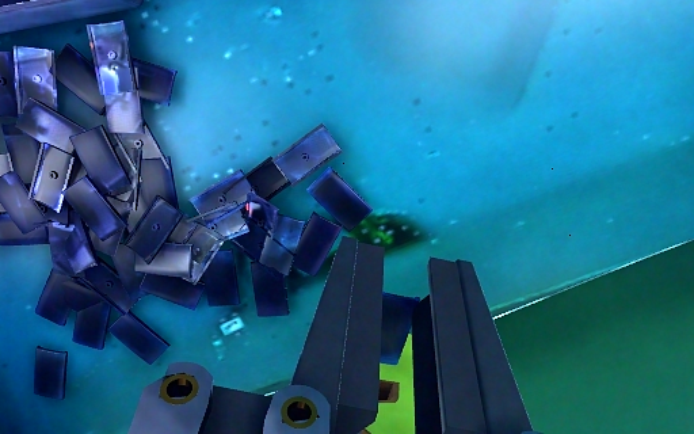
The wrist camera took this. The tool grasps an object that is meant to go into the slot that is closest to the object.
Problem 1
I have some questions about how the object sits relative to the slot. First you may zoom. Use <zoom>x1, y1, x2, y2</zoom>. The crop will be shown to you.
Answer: <zoom>300, 240, 490, 430</zoom>
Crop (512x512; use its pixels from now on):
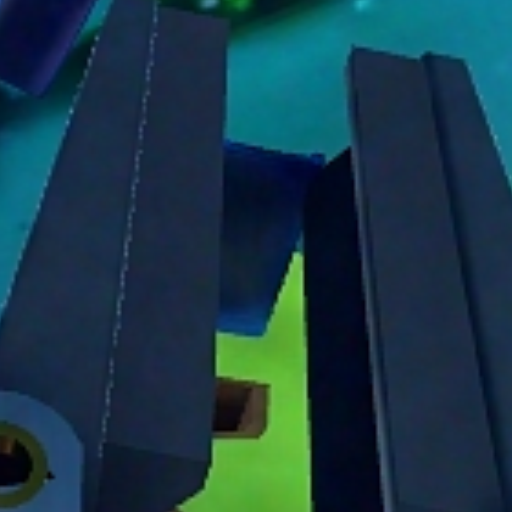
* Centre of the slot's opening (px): (174, 400)
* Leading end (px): (200, 323)
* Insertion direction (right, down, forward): [-0.11, 0.73, 0.68]
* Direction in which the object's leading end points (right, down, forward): [-0.19, 0.84, 0.51]
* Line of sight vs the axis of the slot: 28.5°
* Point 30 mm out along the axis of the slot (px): (212, 266)
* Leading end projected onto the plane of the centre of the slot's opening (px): (186, 372)
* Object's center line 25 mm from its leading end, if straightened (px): (235, 200)

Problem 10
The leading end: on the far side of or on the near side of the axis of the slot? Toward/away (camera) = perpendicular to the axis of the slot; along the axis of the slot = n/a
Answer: Far side

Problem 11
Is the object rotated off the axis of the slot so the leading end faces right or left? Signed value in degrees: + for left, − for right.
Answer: 1.2

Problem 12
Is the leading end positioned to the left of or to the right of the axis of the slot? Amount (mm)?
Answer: Right, 0.5 mm

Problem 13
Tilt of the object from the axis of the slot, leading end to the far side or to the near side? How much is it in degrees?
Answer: Near side, 12.7°
